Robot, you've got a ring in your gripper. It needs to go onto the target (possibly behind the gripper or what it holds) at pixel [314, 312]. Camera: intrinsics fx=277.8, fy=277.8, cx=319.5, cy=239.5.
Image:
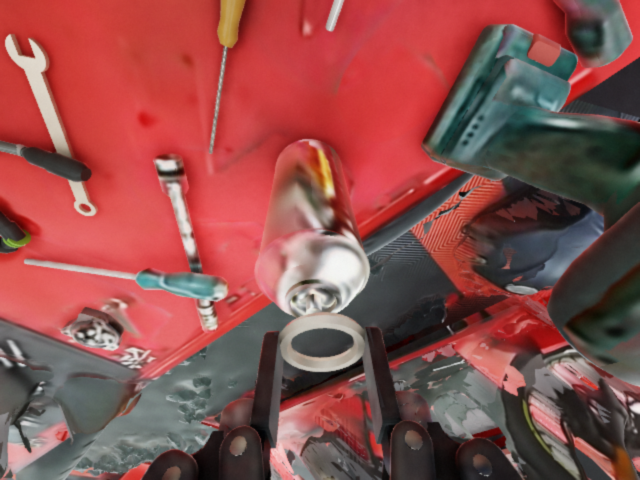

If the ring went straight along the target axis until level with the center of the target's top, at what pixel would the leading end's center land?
[320, 312]

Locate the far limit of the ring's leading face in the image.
[323, 362]

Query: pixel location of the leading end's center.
[322, 338]

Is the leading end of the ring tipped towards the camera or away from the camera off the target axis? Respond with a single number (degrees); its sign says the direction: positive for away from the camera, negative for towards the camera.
1

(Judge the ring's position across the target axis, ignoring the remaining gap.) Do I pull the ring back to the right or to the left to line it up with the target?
left

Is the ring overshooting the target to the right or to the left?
right

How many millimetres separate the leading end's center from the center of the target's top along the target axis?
14.6 mm

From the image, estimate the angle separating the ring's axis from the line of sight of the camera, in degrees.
56°

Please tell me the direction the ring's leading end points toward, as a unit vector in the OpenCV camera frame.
[-0.03, -0.60, 0.80]

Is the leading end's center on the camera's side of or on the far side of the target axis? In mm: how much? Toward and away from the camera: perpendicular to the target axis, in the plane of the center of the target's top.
Far side, 0.8 mm

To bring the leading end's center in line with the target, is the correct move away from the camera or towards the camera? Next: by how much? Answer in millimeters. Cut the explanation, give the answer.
Towards, 0.8 mm

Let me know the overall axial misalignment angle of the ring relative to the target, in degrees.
2°
